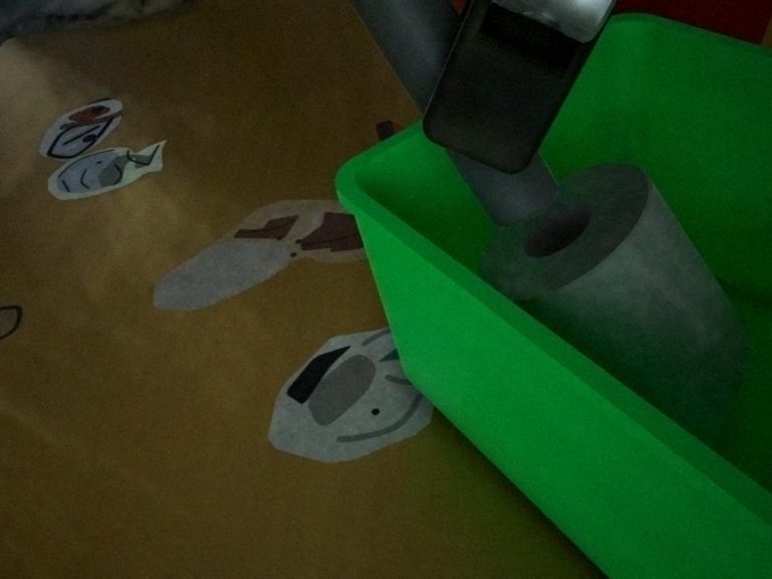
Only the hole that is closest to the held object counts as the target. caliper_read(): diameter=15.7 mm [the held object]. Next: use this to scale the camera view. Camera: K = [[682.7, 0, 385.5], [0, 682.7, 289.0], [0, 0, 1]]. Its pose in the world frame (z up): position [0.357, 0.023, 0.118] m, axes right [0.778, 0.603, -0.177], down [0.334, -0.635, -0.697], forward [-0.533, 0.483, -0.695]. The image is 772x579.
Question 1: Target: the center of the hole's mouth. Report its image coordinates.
(556, 229)
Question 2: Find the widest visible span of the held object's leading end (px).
76
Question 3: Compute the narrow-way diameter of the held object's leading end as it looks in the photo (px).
27
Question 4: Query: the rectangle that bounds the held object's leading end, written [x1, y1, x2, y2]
[494, 185, 561, 231]
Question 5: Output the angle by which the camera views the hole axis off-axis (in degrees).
61
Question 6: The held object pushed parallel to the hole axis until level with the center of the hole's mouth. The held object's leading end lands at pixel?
(548, 235)
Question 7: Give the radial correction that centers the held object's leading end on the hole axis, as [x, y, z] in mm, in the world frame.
[1.2, 1.6, 1.0]
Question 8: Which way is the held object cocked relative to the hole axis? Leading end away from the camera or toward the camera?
Toward
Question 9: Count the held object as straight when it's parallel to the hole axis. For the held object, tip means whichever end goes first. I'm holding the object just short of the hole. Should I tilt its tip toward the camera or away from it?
Away from the camera.
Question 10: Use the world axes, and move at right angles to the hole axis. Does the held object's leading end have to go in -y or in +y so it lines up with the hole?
+y
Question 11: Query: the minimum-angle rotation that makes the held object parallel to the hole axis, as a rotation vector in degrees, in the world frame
[6, 0, 4]
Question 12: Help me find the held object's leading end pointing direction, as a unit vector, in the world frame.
[0.50, 0.03, -0.86]
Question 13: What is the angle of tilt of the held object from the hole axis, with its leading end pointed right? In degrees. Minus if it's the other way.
-5
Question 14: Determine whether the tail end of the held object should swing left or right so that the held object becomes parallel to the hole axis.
Left
